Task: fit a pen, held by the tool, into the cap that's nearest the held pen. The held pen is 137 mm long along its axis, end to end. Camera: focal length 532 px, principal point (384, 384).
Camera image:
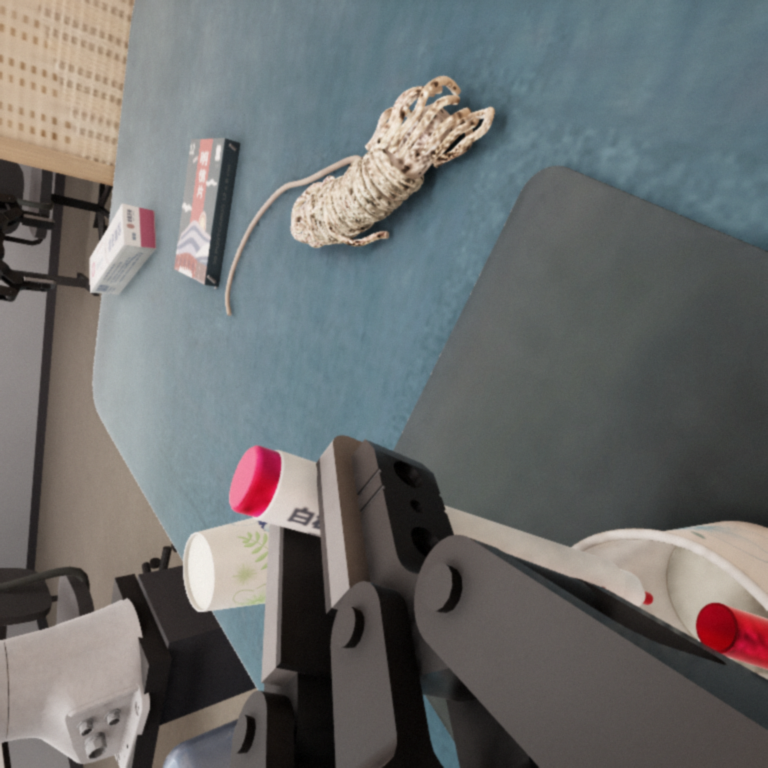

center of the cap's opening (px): (715, 627)
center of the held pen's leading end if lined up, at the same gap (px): (644, 603)
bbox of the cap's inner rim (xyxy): [698, 605, 735, 650]
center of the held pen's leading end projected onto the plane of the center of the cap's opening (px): (721, 622)
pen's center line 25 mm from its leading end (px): (600, 584)
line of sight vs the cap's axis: 41 degrees
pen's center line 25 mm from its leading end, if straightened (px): (583, 577)
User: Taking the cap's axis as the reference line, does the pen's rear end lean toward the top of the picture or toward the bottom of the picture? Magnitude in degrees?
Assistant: 1 degree down
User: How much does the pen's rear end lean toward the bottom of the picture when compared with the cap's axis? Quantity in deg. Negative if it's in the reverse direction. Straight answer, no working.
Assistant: +1
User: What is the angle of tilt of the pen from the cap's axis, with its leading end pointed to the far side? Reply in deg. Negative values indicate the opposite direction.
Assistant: +15
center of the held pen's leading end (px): (649, 598)
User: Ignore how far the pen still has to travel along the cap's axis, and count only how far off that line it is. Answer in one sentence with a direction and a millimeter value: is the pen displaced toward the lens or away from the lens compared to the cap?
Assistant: It is displaced 1.7 mm toward the lens.
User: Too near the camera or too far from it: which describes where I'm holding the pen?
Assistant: Too near the camera.
